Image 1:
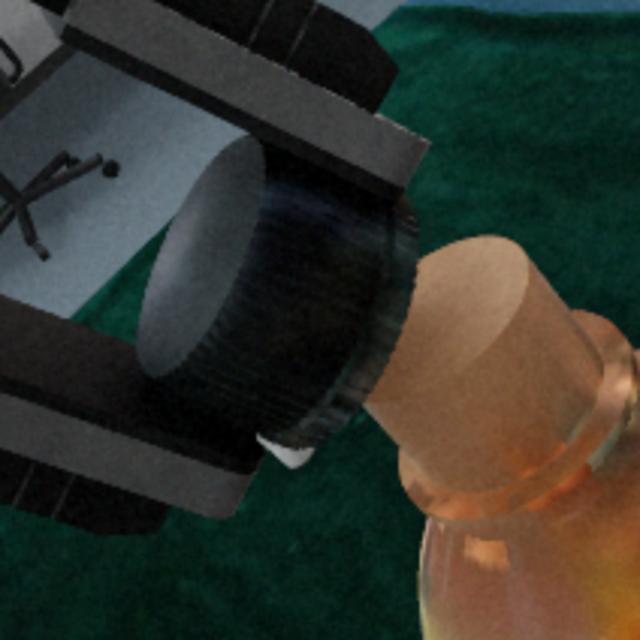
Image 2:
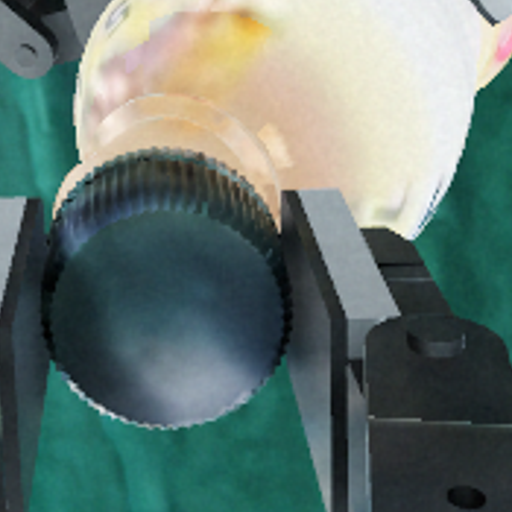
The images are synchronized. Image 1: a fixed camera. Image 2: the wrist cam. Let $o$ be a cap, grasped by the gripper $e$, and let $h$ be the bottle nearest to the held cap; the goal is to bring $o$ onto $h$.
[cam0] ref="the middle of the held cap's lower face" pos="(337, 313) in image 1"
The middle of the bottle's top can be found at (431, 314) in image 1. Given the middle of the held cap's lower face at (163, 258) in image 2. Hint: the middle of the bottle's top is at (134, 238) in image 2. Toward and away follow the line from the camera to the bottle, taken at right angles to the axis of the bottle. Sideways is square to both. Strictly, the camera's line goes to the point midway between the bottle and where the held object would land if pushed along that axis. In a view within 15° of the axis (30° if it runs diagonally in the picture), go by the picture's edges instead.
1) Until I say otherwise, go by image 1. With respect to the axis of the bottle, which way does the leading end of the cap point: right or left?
right

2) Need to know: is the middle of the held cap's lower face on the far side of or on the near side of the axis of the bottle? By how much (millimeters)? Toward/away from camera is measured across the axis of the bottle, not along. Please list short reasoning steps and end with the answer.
Image 1: leading end at (337, 313), bottle at (431, 314)
Image 2: leading end at (163, 258), bottle at (134, 238)
Let g be the gap along the axis, d the offset away from image 1's camera, and s the offset to the right in image 1
s ≈ -7.7 mm
In image 1 it looks 6.4 mm out along the axis: 0.87 g + 0.5 d + 0.02 s = 6.4
In image 2 it looks 4.3 mm across the axis (down is positive): 0.67 d - 0.75 s = 4.3
Solving: g = 8.8 mm, d = -2.2 mm
=> 2.2 mm to the near side

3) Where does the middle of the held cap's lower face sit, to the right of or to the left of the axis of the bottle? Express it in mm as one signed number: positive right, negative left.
-7.7
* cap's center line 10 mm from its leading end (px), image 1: (256, 278)
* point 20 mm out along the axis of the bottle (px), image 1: (324, 186)
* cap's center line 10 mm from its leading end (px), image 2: (165, 293)
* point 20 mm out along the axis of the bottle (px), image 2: (69, 301)
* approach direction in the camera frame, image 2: [0.42, -0.21, 0.88]
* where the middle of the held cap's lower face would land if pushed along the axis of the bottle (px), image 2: (187, 232)
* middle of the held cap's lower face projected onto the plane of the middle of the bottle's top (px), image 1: (384, 368)

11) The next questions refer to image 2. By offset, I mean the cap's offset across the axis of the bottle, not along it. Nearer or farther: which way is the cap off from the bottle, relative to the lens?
Nearer
